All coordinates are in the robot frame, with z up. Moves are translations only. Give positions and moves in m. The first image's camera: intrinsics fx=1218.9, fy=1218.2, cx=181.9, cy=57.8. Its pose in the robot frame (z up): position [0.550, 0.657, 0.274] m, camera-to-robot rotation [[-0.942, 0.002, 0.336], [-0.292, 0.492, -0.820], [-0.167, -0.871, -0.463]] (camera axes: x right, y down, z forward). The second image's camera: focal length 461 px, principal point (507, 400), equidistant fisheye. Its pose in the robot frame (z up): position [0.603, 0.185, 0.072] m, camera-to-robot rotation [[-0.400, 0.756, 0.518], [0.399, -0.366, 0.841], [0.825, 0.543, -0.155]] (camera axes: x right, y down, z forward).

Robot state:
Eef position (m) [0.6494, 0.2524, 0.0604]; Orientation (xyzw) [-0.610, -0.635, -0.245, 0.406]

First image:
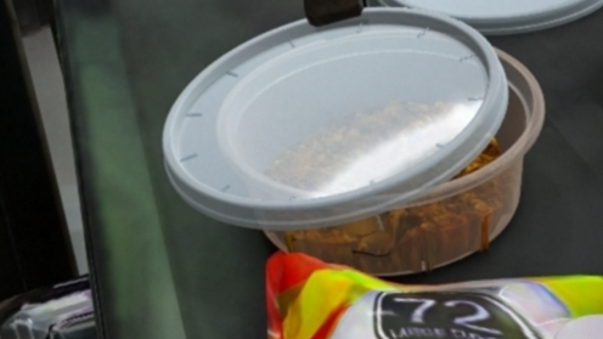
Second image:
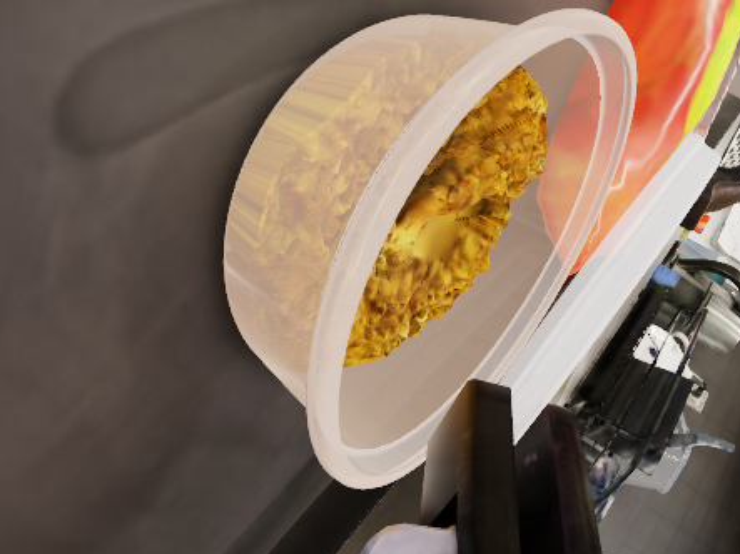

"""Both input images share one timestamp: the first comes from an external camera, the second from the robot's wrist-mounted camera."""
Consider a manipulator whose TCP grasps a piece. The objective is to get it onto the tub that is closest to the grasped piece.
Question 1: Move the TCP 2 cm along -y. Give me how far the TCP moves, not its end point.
[0.0000, -0.0200, 0.0000]

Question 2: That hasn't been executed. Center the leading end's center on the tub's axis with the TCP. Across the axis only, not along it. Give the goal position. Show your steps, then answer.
Now at [0.6494, 0.2524, 0.0604]
Move by [-0.0100, -0.0255, 0.0000]
x: 0.6494 - 0.0100 = 0.6394
y: 0.2524 - 0.0255 = 0.2269
z: 0.0604 + 0.0000 = 0.0604
Answer: [0.6394, 0.2269, 0.0604]

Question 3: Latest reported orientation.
[-0.610, -0.635, -0.245, 0.406]
